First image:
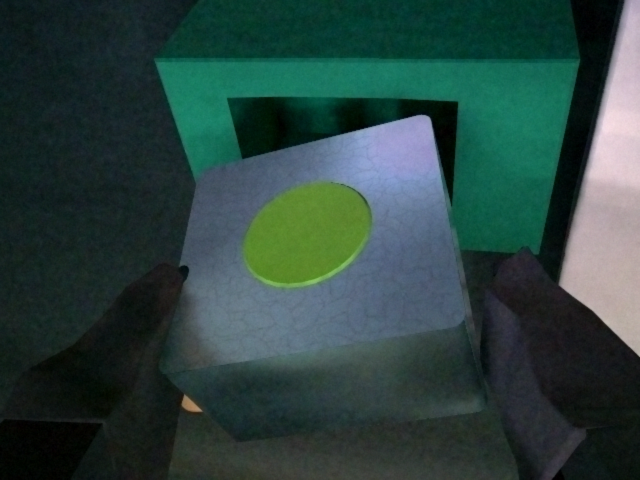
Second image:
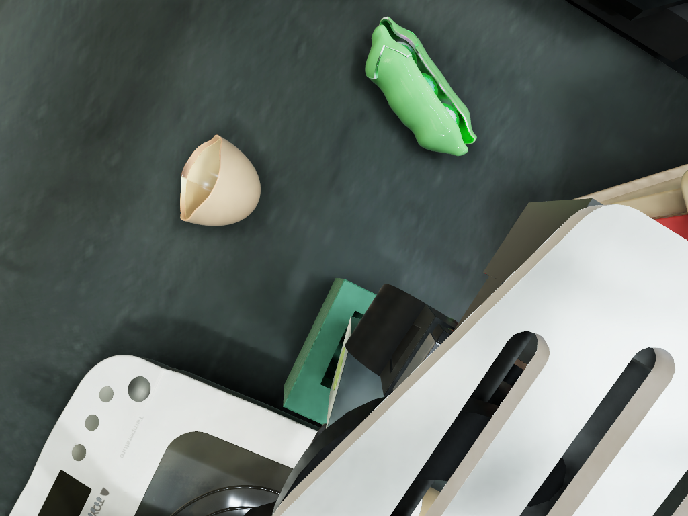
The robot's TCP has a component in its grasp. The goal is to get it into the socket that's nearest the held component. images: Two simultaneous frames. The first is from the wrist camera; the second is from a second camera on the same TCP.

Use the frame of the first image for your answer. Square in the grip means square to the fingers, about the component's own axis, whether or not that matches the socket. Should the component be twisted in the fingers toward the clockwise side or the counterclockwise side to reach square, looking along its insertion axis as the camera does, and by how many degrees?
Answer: the clockwise side, 16 degrees

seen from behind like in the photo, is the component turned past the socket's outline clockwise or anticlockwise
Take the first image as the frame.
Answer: anticlockwise

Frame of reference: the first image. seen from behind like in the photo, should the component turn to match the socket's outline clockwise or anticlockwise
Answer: clockwise

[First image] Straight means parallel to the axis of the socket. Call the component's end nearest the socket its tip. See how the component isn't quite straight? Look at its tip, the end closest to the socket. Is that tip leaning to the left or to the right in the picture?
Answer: Left
